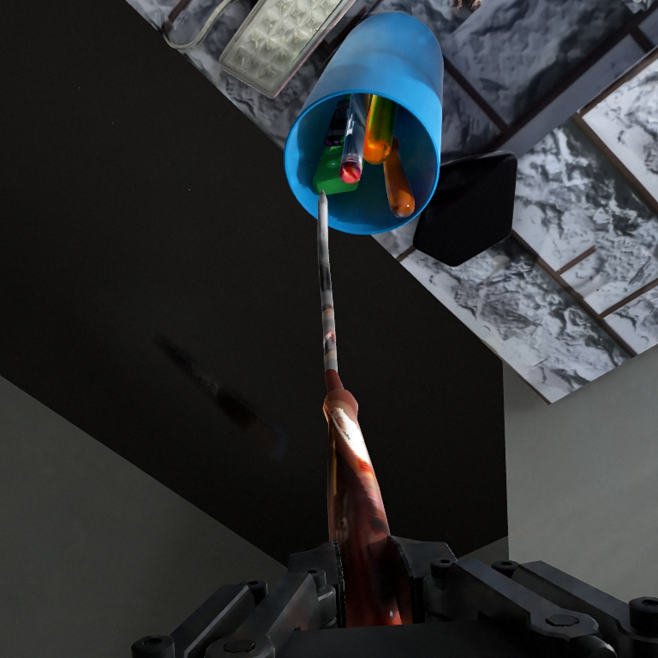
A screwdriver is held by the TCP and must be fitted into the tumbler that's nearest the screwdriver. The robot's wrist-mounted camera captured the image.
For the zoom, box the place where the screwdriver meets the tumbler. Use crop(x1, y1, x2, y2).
crop(180, 0, 520, 340)
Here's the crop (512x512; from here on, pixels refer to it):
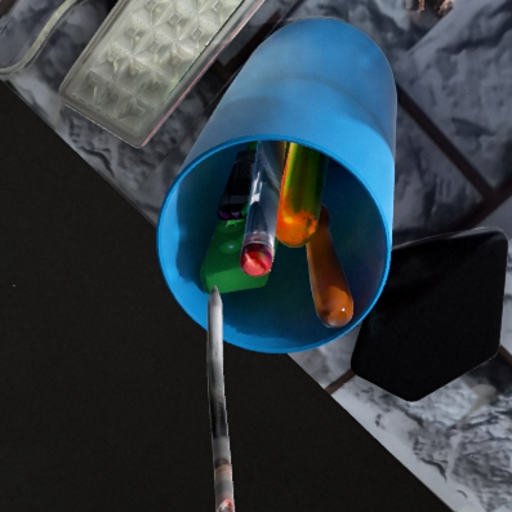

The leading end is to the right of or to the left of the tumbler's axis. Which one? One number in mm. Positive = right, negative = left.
-15

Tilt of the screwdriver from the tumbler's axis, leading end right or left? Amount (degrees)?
14° left

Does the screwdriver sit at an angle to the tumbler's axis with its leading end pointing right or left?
left

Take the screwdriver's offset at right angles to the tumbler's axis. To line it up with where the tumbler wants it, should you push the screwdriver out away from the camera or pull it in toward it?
Pull in

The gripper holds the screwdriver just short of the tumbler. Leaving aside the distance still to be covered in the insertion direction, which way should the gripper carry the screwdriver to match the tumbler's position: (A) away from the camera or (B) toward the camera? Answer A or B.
B

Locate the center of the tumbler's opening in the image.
[271, 251]

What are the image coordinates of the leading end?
[214, 287]

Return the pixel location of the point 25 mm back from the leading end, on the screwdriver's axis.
[219, 326]

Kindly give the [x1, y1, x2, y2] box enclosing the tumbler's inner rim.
[161, 141, 384, 349]

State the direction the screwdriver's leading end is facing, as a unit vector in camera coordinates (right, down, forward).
[-0.08, -0.65, 0.75]

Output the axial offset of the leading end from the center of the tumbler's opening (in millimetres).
18

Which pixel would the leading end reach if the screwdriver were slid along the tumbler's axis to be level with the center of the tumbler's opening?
[223, 264]

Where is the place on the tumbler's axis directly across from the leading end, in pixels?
[264, 275]

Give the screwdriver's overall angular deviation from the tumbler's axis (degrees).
14
